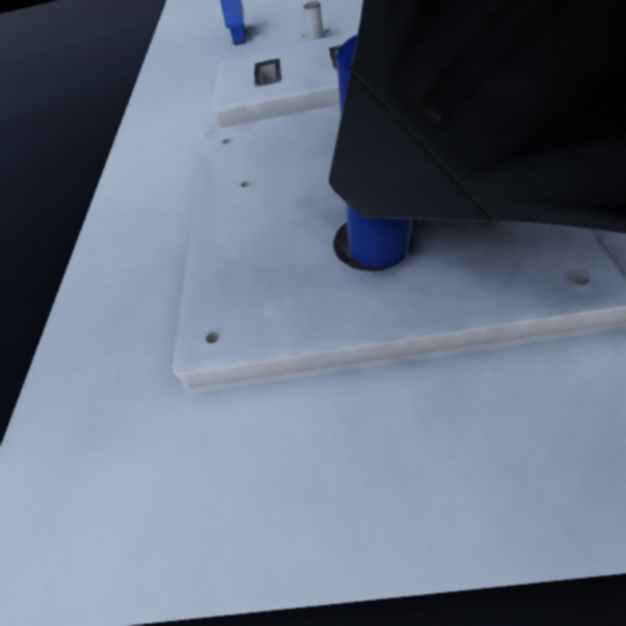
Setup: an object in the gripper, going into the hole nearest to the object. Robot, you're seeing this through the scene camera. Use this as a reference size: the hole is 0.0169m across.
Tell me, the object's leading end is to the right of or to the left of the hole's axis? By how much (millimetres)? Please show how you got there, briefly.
Leading end at (378, 247), hole at (372, 241)
Gap along the axis ≈ 1.4 mm
Pushed straight in, it lands at (378, 251)
Its miss has a component of 5.9 px to the right
Scale that way ≈ 3.66 px/mm
Offset = 5.9 / 3.66 = 1.6 mm
=> right, 1.6 mm
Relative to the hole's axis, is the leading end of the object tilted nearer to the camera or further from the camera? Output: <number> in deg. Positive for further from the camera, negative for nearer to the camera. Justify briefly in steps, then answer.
Leading end at (378, 247)
10 mm back along its center line: (379, 220)
If it were straight, that would be at (377, 219)
The difference has a component of 0.6 px nearer to the camera
At about 2.74 px/mm, that's 0.6 / 2.74 = 0.2 mm
Its top leans asin(0.2 / 10) = 1° that way, so its leading end points further from the camera
=> 1
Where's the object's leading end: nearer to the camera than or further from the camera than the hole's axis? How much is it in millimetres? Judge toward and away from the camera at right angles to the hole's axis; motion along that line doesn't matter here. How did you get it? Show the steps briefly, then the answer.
Leading end at (378, 247), hole at (372, 241)
Gap along the axis ≈ 1.4 mm
Pushed straight in, it lands at (378, 251)
Its miss has a component of 10.5 px nearer to the camera
Scale that way ≈ 2.62 px/mm
Offset = 10.5 / 2.62 = 4.0 mm
=> nearer, 4.0 mm
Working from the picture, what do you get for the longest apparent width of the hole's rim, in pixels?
62 px
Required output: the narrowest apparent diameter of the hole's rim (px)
44 px
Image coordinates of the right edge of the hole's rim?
(403, 239)
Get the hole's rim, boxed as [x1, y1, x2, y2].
[342, 220, 403, 264]
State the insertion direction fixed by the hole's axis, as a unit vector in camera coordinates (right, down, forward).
[0.15, 0.57, 0.81]
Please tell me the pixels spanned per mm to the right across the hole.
3.6
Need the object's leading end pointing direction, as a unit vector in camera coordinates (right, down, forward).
[0.12, 0.56, 0.82]
